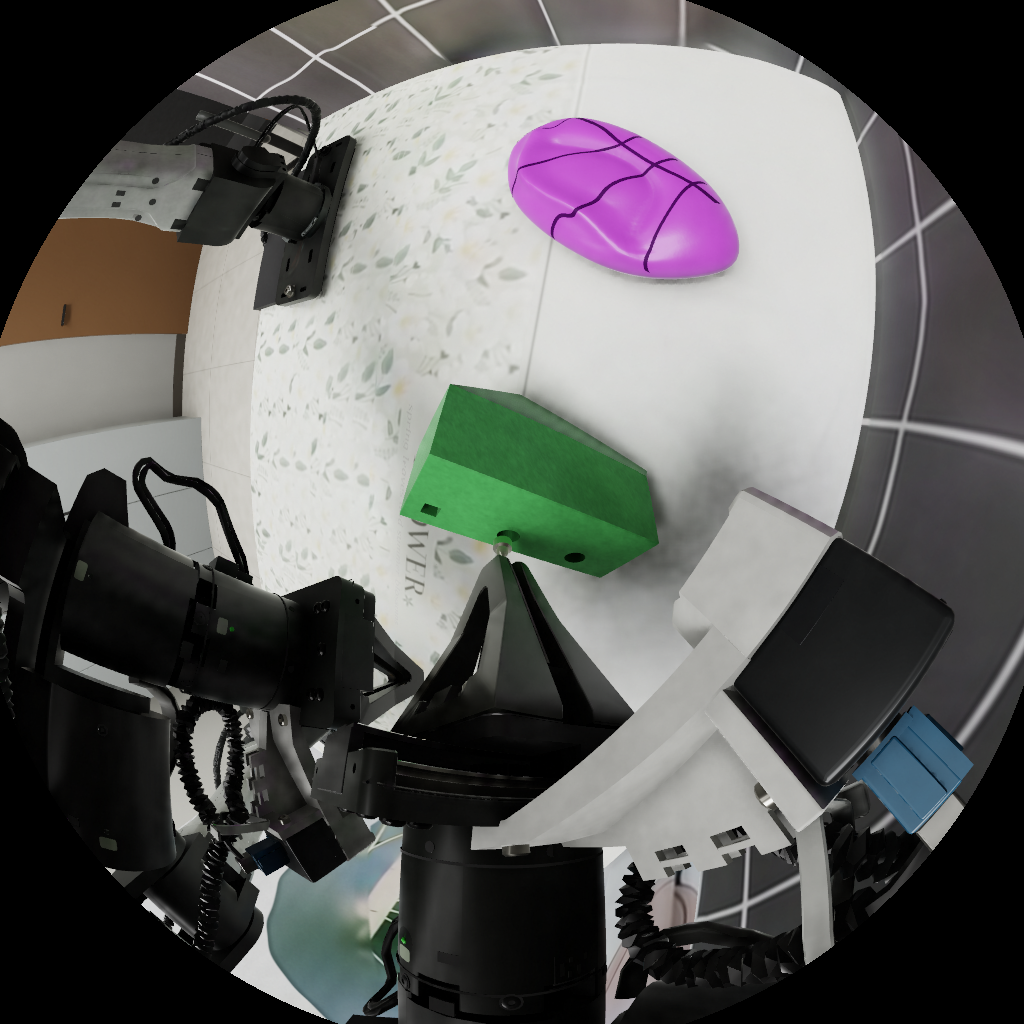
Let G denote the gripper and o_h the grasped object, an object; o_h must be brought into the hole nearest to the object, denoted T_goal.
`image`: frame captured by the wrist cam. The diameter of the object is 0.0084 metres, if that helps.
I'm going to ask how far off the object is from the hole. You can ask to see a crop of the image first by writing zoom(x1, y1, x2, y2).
zoom(460, 490, 560, 590)
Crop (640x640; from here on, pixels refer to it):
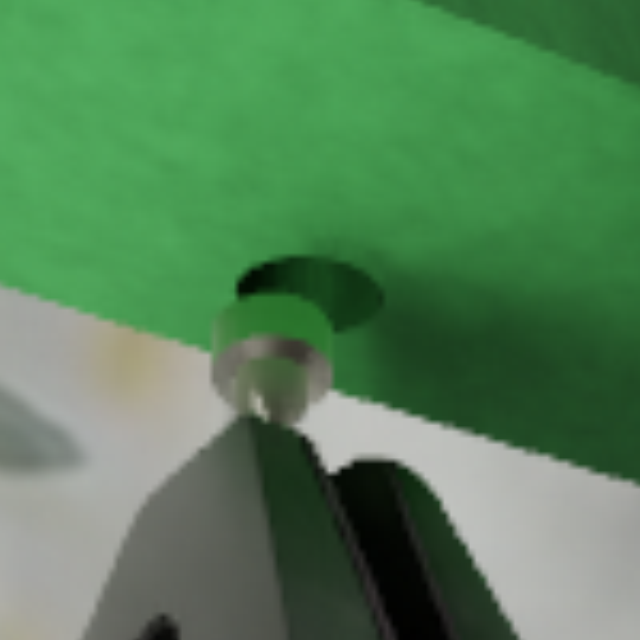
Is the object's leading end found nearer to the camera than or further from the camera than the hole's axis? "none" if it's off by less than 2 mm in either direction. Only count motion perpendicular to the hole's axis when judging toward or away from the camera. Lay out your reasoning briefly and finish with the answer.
Leading end at (272, 334), hole at (309, 295)
Gap along the axis ≈ 8.9 mm
Pushed straight in, it lands at (281, 226)
Its miss has a component of 66.5 px nearer to the camera
Scale that way ≈ 7.21 px/mm
Offset = 66.5 / 7.21 = 9.2 mm
So: Nearer
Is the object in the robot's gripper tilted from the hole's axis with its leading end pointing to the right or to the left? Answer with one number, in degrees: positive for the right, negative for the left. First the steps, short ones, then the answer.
Leading end at (272, 334)
10 mm back along its center line: (270, 443)
If it were straight, that would be at (261, 461)
The difference has a component of 8.1 px to the right
At about 14.9 px/mm, that's 8.1 / 14.9 = 0.5 mm
Its back end leans asin(0.5 / 10) = 3° that way, so its leading end points to the left
So: -3
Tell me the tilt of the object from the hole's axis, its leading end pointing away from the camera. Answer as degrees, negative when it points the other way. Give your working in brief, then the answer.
If it were straight, the object would be seen about 60° from end-on
It's seen about 47° from end-on
Its back end leans 60 - 47 = 13° nearer to the camera, so its leading end points further from the camera
So: +13
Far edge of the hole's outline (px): (306, 333)
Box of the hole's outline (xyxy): [236, 256, 383, 333]
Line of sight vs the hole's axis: 59°
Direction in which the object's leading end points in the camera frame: [-0.01, -0.67, 0.74]
